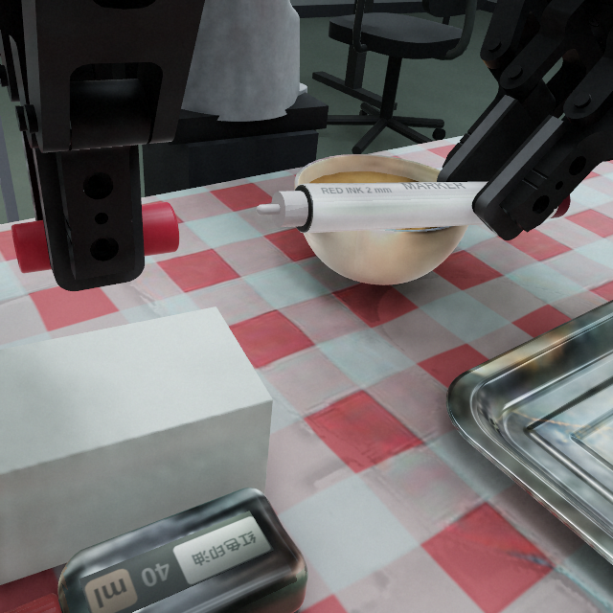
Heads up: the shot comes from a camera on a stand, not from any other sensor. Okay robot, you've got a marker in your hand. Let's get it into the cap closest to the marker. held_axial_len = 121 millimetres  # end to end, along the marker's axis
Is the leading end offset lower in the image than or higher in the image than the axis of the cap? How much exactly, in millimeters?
1 mm higher

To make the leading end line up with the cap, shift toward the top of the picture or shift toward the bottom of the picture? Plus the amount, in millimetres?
1 mm down

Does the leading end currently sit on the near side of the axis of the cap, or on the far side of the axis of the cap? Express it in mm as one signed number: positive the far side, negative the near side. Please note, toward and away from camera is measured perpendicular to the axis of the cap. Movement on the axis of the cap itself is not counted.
-3

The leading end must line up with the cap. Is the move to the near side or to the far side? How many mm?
3 mm to the far side

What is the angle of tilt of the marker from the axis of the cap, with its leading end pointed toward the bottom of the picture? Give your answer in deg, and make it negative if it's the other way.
-6

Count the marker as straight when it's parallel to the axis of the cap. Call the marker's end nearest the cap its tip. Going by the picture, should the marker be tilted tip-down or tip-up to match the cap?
tip-down
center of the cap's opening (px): (172, 226)
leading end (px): (256, 210)
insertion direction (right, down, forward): [-0.88, 0.19, -0.43]
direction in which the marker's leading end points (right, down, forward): [-0.90, 0.09, -0.43]
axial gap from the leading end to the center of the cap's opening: 24 mm
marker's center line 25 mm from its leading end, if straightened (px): (331, 199)
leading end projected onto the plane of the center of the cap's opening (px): (174, 221)
